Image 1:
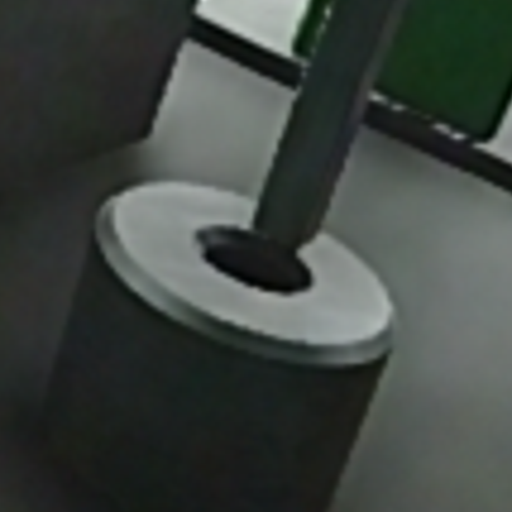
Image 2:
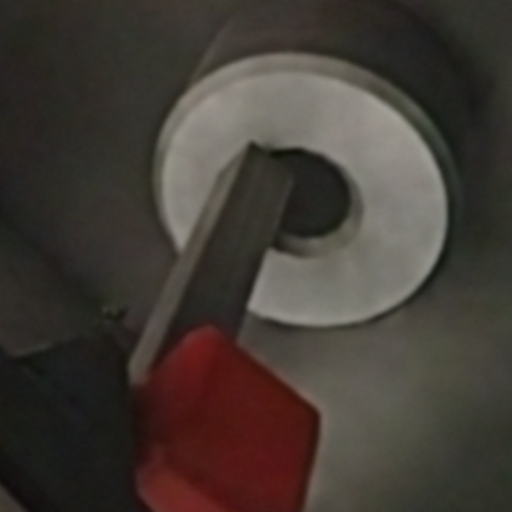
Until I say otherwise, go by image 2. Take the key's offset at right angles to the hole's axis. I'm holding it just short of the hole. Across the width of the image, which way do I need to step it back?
To the right.
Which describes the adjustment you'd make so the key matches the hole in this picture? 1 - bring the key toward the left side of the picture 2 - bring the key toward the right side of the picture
2
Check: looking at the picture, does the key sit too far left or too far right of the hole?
Too far left
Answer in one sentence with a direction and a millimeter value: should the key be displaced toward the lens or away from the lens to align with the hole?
It should be displaced 3.3 mm away from the lens.
